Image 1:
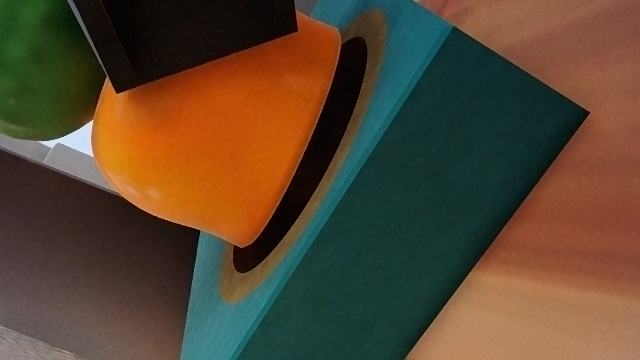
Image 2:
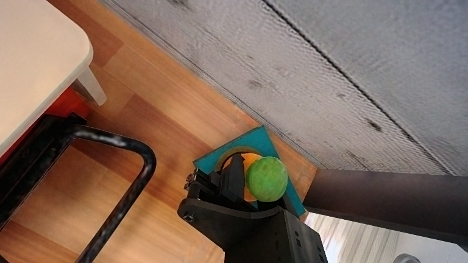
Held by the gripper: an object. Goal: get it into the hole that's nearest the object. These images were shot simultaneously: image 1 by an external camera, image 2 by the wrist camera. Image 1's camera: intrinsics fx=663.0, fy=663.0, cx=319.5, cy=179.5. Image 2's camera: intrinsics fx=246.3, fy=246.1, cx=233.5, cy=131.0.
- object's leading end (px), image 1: x=290, y=139
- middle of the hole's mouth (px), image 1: x=294, y=152
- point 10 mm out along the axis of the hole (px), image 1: x=239, y=123
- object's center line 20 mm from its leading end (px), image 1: x=169, y=86
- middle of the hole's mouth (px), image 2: x=242, y=175
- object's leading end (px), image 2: x=241, y=175
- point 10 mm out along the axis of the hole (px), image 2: x=247, y=176
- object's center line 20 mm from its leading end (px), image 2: x=253, y=177
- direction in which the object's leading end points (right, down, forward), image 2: [-0.45, 0.09, 0.89]
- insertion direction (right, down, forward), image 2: [-0.35, 0.10, 0.93]
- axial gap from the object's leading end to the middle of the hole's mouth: 2.0 mm
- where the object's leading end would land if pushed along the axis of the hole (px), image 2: x=240, y=175
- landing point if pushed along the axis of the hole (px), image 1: x=301, y=145
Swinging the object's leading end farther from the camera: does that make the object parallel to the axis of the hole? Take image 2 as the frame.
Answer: yes
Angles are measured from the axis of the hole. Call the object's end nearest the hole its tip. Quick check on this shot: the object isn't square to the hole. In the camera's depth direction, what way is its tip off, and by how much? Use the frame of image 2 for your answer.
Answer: Toward the camera, 6°
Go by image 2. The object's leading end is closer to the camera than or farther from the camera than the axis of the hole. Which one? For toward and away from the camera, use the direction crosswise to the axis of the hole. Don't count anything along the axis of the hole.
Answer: closer
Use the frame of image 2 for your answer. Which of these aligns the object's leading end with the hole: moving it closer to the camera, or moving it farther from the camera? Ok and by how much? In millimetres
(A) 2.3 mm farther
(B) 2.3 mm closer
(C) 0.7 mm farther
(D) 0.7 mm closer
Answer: A
